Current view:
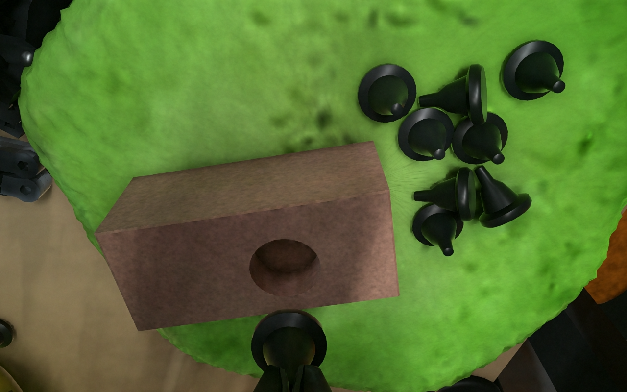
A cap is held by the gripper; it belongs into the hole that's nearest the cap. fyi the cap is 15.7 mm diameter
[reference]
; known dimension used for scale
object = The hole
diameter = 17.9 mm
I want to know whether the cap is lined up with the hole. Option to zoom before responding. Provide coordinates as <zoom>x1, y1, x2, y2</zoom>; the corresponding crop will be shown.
<zoom>170, 162, 400, 392</zoom>
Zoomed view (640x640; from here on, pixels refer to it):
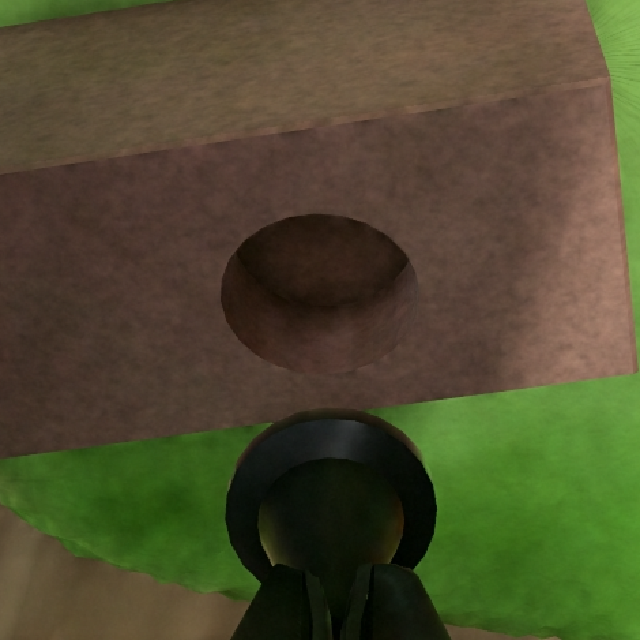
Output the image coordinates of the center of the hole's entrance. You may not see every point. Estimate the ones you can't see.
[320, 296]
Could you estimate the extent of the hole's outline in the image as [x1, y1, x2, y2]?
[220, 213, 419, 374]
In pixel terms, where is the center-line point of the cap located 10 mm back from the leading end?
[329, 574]
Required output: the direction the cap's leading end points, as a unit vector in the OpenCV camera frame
[-0.03, -0.27, 0.96]
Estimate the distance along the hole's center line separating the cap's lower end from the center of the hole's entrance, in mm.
22.2
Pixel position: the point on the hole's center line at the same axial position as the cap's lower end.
[309, 477]
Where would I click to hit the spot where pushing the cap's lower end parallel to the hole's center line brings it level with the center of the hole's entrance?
[338, 312]
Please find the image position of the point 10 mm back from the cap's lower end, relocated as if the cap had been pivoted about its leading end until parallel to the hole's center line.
[327, 600]
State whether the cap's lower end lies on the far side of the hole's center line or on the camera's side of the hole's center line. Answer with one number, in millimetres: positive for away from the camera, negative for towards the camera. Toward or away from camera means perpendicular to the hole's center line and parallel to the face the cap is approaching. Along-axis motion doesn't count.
1.7
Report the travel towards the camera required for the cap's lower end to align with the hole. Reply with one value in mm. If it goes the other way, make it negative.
1.7
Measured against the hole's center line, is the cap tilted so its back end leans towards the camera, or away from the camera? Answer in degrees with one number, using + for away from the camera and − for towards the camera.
-13.2
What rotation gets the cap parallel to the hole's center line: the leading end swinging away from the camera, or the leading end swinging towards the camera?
towards
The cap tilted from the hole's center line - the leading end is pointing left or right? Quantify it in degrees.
0.2° left
